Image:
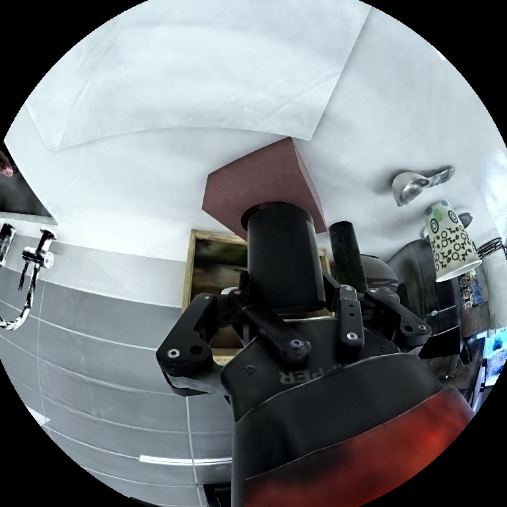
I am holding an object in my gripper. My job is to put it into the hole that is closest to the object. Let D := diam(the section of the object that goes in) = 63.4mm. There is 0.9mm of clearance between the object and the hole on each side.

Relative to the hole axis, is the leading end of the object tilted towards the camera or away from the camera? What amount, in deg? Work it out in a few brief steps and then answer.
If it were straight, the object would be seen about 57° from end-on
It's seen about 58° from end-on
Its rear end leans 58 - 57 = 1° away from the camera, so its leading end points towards the camera
Answer: towards, 1°
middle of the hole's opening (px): (273, 222)
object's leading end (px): (280, 223)
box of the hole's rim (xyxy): [240, 201, 305, 237]
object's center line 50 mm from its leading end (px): (284, 272)
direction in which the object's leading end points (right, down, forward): [-0.02, -0.92, 0.39]
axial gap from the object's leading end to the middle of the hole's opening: 4.1 mm
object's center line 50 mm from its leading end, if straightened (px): (284, 272)
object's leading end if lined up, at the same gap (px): (273, 225)
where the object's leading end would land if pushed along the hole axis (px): (279, 219)
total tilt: 1°
